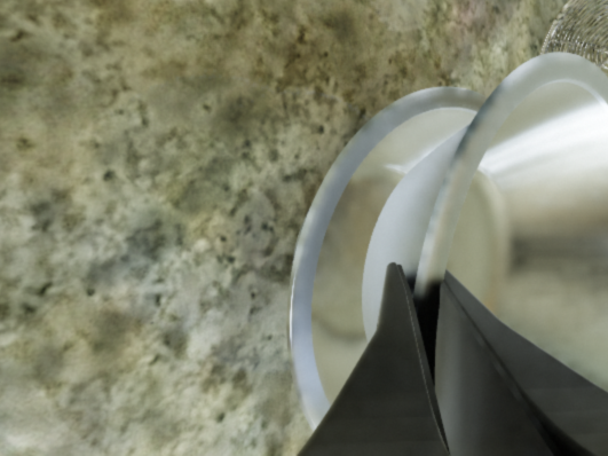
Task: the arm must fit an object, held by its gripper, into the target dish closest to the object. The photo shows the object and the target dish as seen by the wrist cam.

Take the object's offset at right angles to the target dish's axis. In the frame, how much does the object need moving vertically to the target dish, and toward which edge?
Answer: 1.8 mm, toward the bottom edge
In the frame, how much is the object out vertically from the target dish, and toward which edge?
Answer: 1.8 mm, toward the top edge
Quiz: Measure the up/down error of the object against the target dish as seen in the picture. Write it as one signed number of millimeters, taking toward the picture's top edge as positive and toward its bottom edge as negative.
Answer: +1.8 mm
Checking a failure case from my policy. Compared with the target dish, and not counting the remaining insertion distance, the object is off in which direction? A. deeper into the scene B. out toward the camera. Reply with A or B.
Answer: B
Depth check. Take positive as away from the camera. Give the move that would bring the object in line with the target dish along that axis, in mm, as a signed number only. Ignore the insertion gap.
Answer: +19.8
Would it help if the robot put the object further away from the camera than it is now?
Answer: Yes
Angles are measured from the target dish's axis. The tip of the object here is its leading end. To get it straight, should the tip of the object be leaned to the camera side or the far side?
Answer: Lean it 4° to the far side.
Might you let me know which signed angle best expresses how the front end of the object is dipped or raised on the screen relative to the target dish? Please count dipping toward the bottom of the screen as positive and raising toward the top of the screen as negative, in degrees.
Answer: +2°
